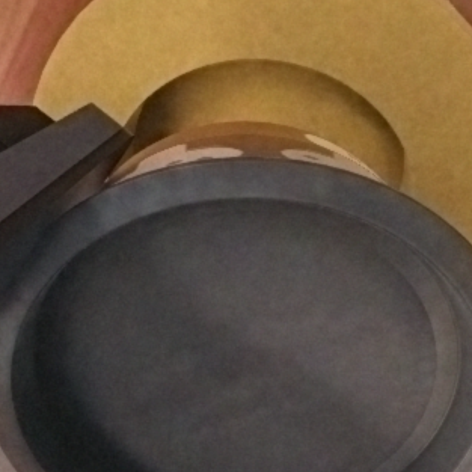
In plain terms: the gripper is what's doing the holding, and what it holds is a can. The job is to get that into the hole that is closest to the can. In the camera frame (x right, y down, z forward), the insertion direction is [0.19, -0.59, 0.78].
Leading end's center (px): (240, 291)
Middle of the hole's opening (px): (253, 213)
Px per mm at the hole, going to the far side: 3.9
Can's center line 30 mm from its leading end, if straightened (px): (209, 437)
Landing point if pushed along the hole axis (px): (255, 217)

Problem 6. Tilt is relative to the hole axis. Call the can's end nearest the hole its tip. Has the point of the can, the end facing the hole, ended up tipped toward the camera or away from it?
Away from it

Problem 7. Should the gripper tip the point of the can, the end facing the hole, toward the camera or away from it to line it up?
Toward the camera

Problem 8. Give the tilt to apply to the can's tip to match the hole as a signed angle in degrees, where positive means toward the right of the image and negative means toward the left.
+7°

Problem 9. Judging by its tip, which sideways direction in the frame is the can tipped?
Left

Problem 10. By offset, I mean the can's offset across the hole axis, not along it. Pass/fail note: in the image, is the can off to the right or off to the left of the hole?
Off to the right

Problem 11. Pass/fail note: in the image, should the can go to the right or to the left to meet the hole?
To the left

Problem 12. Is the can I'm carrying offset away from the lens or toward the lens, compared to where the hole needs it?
It's offset away from the lens.

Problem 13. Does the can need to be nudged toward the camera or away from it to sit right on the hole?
Toward it
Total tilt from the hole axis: 13°
